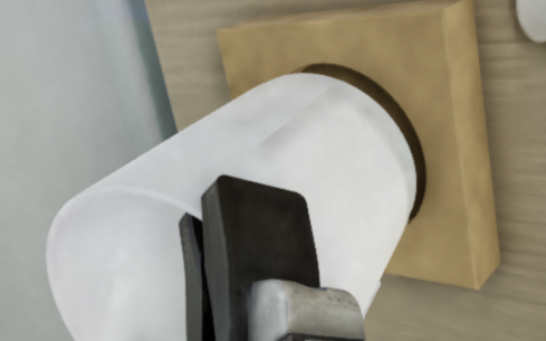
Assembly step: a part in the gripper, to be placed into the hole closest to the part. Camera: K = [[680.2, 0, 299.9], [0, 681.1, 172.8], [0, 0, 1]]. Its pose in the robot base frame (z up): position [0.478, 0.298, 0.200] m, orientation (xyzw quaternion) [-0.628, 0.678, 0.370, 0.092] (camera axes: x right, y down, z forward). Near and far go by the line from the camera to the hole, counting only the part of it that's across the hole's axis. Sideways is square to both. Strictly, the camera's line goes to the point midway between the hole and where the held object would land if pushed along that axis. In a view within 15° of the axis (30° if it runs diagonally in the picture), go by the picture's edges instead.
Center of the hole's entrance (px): (339, 155)
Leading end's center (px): (320, 166)
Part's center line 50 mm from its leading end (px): (243, 248)
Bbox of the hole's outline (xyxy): [264, 63, 425, 241]
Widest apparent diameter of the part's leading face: 200 px
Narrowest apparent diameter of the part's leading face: 157 px
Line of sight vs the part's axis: 37 deg

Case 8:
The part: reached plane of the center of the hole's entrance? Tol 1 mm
No
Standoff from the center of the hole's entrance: 19.3 mm
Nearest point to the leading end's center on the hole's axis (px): (307, 177)
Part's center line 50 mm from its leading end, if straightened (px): (216, 236)
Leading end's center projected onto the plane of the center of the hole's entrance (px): (352, 145)

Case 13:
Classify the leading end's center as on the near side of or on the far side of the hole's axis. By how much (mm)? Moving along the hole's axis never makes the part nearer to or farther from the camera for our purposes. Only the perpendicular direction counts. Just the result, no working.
Near side, 7.8 mm

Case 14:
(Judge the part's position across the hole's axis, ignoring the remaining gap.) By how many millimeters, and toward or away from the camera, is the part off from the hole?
7.8 mm toward the camera.

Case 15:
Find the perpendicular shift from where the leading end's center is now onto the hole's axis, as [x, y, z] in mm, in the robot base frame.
[-4.3, 6.5, 0.0]

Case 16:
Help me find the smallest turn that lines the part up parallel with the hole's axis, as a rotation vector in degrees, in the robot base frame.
[-10, 3, 0]

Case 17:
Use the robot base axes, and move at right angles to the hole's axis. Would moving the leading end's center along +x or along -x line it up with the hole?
-x

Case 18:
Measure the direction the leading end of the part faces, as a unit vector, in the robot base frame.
[0.06, 0.17, -0.98]

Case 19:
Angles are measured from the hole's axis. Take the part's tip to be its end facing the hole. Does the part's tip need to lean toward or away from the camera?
It needs to lean toward the camera.

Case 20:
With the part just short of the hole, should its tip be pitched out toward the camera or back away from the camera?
Out toward the camera

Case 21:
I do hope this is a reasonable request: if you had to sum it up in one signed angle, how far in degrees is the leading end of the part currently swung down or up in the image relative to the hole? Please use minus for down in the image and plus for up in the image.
+8°

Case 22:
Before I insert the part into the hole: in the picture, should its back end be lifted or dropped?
Lifted

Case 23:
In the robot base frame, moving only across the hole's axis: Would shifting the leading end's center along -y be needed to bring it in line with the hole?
No
